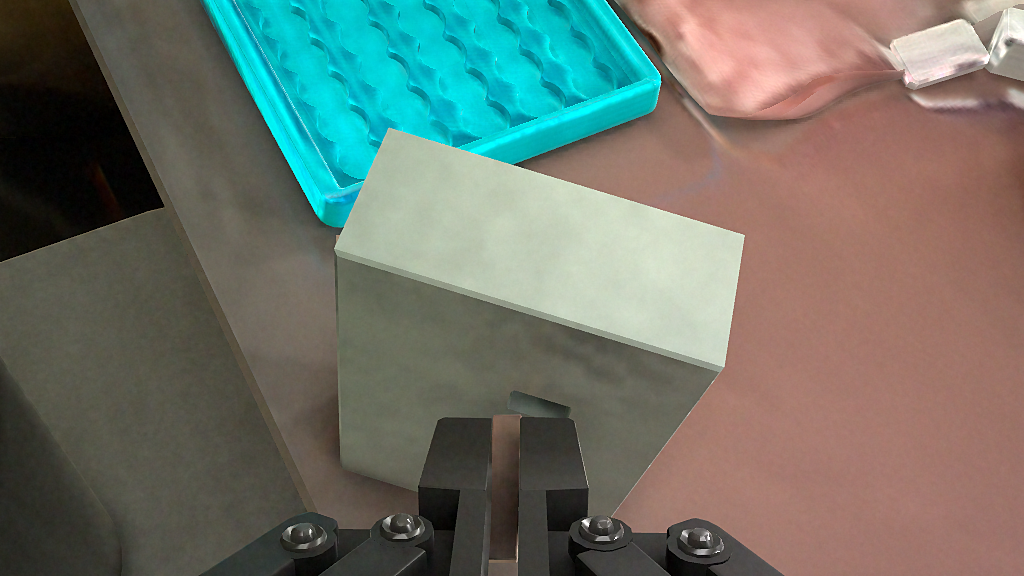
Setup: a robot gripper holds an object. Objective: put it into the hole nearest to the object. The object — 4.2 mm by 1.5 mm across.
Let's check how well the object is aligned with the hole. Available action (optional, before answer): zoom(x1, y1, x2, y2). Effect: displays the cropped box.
zoom(400, 296, 680, 576)
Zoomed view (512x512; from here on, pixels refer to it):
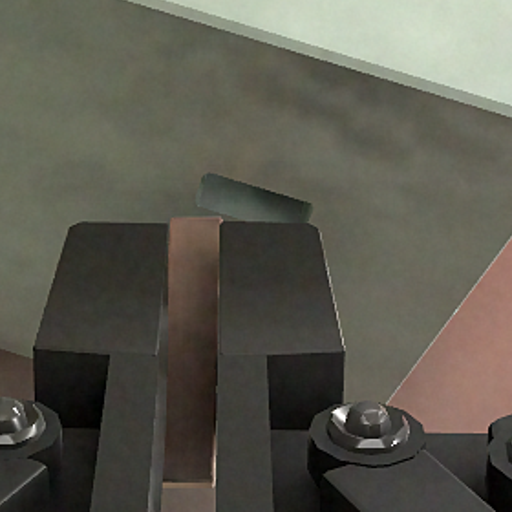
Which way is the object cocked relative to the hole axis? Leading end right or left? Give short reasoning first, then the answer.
Leading end at [197, 220]
20 mm back along its center line: [186, 464]
If it were straight, that would be at [127, 458]
The difference has a component of 57.9 px right
At about 13.61 px/mm, that's 57.9 / 13.61 = 4.3 mm
Its back end leans asin(4.3 / 20) = 12° that way, so its leading end points left
So: Left
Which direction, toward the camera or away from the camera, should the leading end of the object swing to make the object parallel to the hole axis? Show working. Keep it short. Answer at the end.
If it were straight, the object would be seen about 65° from end-on
It's seen about 62° from end-on
Its back end leans 65 - 62 = 3° toward the camera, so its leading end points away from the camera
So: Toward
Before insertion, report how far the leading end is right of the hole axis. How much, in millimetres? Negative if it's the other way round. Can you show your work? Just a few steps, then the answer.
Leading end at [197, 220], hole at [253, 204]
Gap along the axis ≈ 2.5 mm
Pushed straight in, it lands at [205, 192]
Its miss has a component of 49.6 px left
Scale that way ≈ 12.4 px/mm
Offset = 49.6 / 12.4 = 4.0 mm
So: -4.0
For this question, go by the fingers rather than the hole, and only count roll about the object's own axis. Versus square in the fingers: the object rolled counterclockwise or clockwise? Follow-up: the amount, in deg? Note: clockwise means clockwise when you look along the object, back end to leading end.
Counterclockwise, 5°
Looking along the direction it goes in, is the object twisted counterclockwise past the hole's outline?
Yes.
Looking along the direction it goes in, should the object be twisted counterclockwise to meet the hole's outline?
No.
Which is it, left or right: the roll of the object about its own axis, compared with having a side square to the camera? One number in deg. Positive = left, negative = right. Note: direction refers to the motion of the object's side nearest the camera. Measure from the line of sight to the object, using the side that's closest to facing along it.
5
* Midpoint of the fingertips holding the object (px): [194, 298]
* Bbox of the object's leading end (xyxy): [170, 216, 223, 225]
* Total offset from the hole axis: 4.0 mm
